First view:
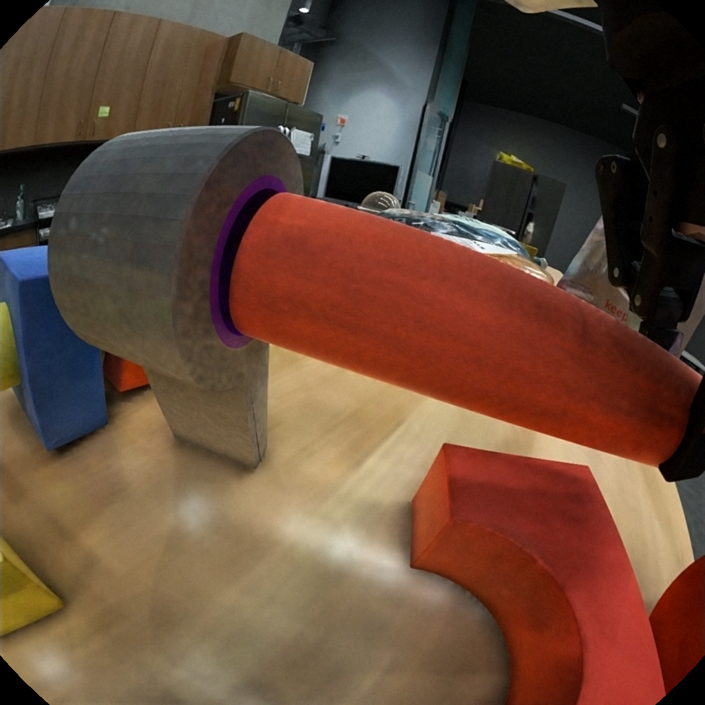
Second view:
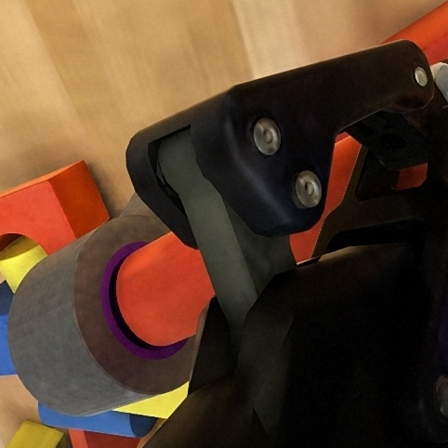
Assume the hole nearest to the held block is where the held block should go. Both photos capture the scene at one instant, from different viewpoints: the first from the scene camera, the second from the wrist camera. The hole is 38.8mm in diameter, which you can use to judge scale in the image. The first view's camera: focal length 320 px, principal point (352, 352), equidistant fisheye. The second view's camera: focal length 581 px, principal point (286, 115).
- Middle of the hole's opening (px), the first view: (258, 262)
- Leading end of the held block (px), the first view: (267, 263)
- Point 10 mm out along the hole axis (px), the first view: (294, 270)
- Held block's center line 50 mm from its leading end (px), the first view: (458, 325)
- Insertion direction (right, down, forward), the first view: [-0.97, -0.26, 0.05]
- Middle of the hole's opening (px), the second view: (151, 298)
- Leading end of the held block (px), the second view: (154, 296)
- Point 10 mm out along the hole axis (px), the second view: (168, 290)
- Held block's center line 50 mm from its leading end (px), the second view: (253, 250)
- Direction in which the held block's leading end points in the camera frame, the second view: [-0.78, 0.45, 0.43]
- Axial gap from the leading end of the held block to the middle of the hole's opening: 2.3 mm
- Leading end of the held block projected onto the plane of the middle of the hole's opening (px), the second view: (150, 297)
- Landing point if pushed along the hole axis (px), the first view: (259, 262)
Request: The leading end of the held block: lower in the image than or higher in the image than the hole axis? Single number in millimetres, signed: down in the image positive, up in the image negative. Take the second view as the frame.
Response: -0.2
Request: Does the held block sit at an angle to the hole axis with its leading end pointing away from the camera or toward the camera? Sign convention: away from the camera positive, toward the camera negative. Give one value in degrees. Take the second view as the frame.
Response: -4
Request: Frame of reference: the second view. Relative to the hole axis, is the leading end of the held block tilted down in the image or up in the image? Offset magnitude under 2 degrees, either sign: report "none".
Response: none
